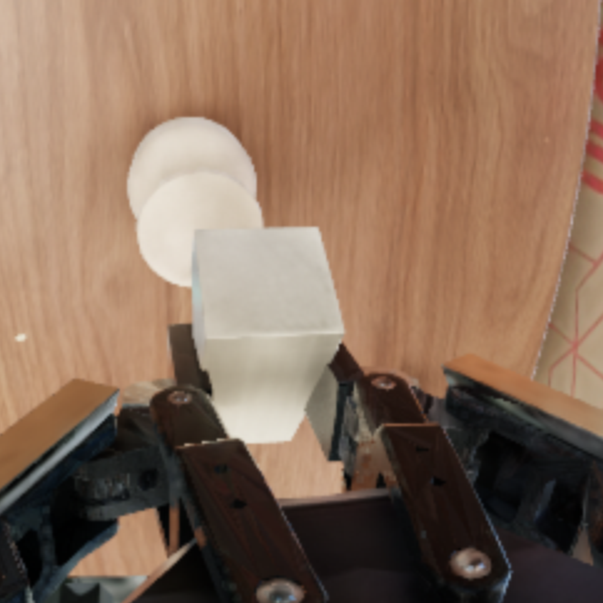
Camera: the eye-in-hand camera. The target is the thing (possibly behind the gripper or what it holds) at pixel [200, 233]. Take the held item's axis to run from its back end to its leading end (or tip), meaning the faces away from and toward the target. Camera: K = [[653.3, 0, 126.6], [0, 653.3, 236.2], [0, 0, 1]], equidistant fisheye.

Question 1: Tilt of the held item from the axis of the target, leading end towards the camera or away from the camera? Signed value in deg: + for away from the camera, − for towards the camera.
-26

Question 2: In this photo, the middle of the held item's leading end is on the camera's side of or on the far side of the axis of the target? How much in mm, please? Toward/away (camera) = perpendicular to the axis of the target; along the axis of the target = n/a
3.0 mm to the far side

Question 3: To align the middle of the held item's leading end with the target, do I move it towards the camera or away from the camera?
towards
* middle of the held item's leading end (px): x=242, y=301
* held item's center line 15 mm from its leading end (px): x=248, y=350
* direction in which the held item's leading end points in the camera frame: [-0.01, -0.77, 0.63]
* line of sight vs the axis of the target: 25 deg
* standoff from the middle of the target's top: 40.5 mm
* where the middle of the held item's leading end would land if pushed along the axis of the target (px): x=225, y=236
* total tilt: 26 deg
